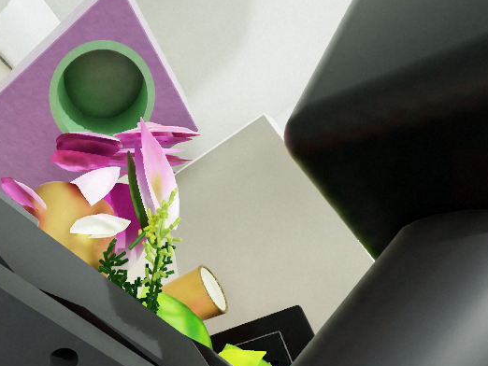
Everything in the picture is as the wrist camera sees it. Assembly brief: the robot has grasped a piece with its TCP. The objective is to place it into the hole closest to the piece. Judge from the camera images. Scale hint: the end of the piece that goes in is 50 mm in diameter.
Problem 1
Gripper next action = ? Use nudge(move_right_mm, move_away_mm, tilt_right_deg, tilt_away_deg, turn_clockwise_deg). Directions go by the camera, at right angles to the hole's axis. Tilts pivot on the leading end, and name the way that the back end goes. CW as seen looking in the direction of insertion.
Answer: nudge(6.8, -30.1, 14, -11, 0)
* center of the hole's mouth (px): (101, 101)
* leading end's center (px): (74, 217)
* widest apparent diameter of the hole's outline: 96 px
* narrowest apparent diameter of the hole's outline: 91 px
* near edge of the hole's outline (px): (108, 49)
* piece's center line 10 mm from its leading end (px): (67, 232)
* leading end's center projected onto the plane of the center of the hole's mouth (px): (84, 150)
